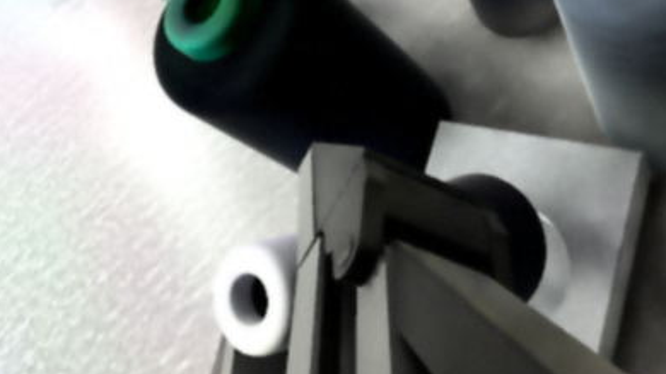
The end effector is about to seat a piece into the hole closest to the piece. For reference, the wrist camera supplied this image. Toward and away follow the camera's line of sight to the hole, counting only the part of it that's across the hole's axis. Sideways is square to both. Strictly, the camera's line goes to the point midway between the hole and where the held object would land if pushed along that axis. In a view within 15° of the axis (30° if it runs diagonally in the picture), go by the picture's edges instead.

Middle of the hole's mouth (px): (502, 268)
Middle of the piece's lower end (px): (480, 245)
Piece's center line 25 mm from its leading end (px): (438, 255)
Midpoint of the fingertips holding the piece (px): (327, 241)
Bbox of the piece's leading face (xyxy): [420, 174, 548, 318]
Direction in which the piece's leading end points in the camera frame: [0.52, 0.05, 0.86]
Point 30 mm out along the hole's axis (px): (471, 252)
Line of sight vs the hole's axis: 19 degrees
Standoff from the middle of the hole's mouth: 24 mm
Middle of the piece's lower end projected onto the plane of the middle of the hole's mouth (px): (504, 259)
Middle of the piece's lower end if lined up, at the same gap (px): (477, 255)
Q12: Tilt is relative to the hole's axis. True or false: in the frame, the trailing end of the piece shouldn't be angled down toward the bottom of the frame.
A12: True
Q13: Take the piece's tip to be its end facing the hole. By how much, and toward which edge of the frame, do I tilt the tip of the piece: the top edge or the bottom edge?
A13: 18° toward the bottom edge
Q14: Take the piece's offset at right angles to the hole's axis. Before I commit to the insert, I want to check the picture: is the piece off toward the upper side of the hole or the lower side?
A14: It's off toward the upper side in the picture.
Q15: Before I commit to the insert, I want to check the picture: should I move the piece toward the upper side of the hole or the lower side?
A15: Move it toward the lower side in the picture.
